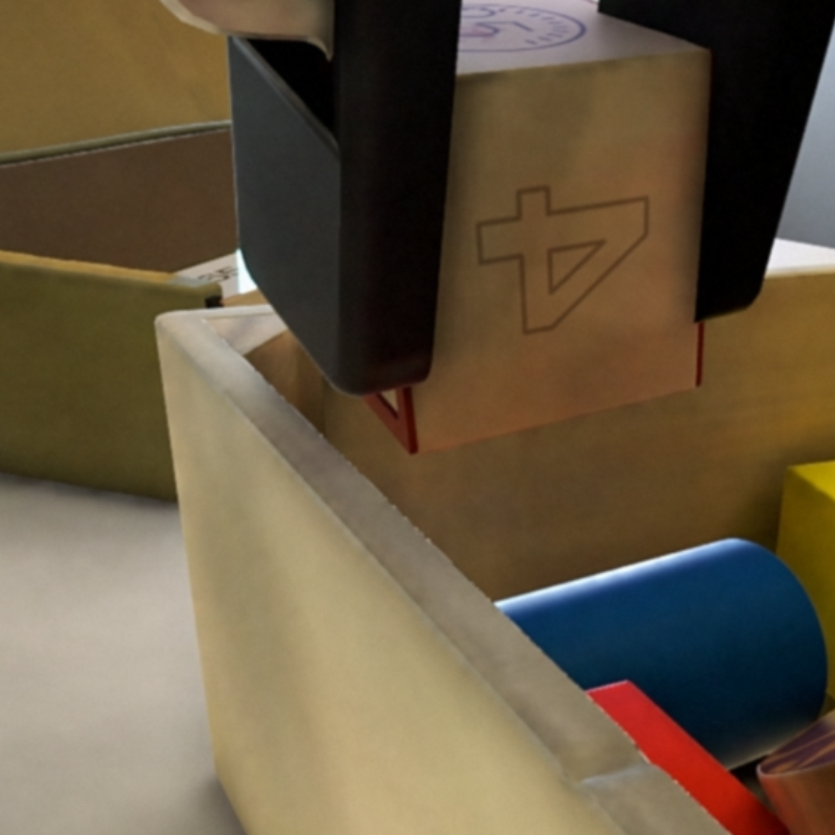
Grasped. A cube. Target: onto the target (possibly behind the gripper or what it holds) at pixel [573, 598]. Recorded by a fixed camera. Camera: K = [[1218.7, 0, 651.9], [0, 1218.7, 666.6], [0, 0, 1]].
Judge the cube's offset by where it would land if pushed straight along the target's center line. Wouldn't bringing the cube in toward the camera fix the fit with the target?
No

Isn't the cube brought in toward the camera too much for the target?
Yes

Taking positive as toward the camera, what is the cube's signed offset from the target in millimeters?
+10 mm

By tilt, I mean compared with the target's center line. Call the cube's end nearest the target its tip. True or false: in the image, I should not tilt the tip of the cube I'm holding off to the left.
False

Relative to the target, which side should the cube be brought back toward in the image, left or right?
Right

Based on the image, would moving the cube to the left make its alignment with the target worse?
Yes

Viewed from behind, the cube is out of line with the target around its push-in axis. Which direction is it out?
Clockwise

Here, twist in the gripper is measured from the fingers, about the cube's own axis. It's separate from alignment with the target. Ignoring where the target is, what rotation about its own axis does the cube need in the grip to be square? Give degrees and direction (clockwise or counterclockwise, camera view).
7° counterclockwise

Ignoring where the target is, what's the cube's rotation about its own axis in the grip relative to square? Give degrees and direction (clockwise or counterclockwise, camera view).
7° clockwise

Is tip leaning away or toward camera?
away
